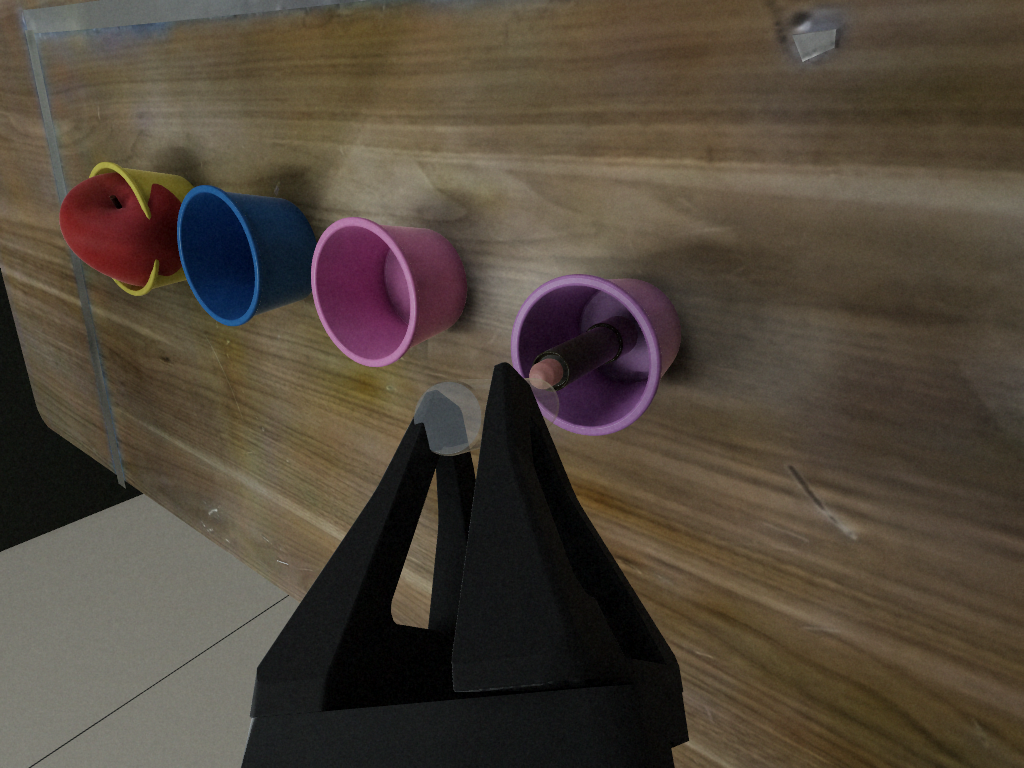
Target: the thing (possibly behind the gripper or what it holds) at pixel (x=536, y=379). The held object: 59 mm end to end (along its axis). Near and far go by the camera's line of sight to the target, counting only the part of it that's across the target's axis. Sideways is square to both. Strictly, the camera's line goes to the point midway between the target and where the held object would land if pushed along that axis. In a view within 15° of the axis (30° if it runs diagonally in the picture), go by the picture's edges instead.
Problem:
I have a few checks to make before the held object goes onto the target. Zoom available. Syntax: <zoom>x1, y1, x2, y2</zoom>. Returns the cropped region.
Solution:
<zoom>490, 360, 600, 470</zoom>
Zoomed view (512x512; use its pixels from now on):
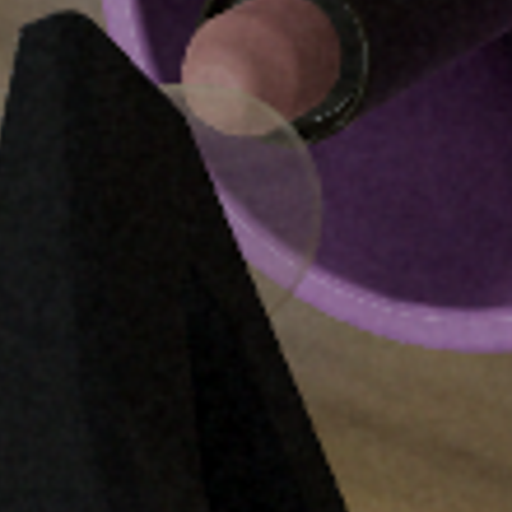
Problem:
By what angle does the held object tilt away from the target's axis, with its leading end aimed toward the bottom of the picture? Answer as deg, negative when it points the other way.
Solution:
8.4
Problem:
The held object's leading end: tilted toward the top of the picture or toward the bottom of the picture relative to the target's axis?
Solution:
Down
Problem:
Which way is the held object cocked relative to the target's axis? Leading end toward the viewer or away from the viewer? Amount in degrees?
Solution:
Away, 18.3°
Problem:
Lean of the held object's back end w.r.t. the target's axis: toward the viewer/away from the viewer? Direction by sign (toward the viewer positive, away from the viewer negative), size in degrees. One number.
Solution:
18.3
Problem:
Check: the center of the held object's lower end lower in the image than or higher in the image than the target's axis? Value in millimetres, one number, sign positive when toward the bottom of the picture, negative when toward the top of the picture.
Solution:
7.3
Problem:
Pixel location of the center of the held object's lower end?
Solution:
(192, 214)
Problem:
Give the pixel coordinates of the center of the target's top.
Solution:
(214, 89)
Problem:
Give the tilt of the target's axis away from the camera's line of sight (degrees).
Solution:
35.1°
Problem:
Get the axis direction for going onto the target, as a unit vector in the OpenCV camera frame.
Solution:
[0.54, -0.28, 0.79]
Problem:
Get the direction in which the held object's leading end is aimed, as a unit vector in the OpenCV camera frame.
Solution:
[0.37, -0.01, 0.93]
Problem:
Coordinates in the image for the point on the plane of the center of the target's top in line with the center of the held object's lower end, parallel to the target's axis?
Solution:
(236, 187)
